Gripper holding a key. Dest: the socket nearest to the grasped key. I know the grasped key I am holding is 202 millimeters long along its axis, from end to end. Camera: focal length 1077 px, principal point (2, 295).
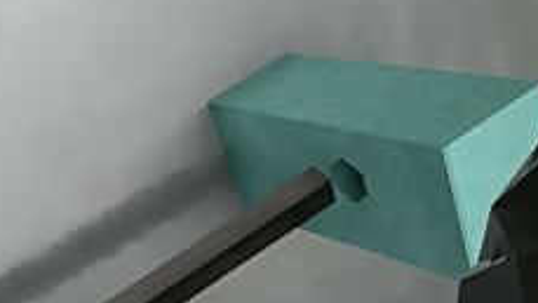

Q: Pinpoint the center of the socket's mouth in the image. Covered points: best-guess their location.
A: (348, 180)
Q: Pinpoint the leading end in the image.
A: (319, 186)
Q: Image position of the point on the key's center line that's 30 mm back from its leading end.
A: (195, 269)
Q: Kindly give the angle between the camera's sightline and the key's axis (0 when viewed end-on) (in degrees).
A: 59 degrees
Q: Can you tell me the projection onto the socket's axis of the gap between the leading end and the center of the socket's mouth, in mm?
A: 5 mm
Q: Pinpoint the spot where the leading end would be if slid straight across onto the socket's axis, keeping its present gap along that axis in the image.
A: (329, 193)
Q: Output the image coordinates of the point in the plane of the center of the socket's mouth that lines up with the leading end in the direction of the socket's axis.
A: (338, 174)
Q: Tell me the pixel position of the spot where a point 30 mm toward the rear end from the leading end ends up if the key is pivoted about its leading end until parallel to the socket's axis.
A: (194, 268)
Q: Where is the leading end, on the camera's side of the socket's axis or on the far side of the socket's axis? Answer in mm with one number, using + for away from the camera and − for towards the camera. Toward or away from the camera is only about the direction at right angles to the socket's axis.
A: +2
